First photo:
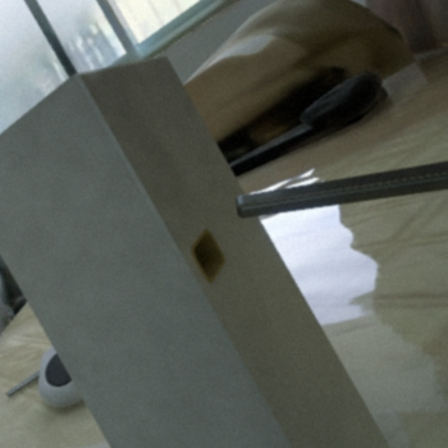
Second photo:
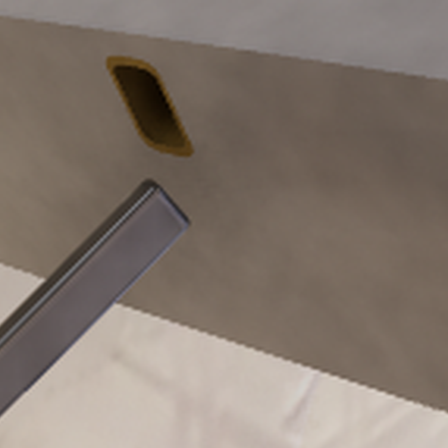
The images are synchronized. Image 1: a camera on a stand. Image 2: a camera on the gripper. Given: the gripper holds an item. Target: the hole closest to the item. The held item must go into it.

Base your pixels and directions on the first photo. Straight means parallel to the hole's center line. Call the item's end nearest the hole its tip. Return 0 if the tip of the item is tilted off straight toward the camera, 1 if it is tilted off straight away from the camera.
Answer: 0

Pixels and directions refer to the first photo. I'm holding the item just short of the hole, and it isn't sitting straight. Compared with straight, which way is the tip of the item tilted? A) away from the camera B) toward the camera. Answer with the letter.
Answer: B

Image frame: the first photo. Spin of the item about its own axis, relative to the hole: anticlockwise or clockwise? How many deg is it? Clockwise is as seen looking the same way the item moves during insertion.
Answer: 3 deg anticlockwise

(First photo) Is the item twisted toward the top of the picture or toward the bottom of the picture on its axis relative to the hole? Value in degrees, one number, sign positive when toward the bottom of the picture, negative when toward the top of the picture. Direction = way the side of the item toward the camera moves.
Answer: 3

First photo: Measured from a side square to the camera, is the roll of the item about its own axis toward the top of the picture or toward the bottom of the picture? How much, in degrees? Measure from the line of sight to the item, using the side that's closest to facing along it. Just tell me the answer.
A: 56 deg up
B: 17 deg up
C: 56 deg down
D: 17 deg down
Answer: D

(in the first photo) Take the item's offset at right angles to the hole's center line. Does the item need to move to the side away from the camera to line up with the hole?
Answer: No

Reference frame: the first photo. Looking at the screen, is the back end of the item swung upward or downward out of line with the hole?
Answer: downward

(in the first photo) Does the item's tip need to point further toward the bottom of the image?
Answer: Yes
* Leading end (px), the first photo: (236, 207)
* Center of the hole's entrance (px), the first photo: (208, 255)
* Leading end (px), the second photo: (171, 199)
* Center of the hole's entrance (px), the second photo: (149, 106)
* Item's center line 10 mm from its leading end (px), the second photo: (88, 283)
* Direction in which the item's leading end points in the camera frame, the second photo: [0.71, -0.71, 0.03]
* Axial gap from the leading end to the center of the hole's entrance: 5 mm
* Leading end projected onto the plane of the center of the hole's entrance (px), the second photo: (207, 159)
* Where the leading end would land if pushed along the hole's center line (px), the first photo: (203, 220)
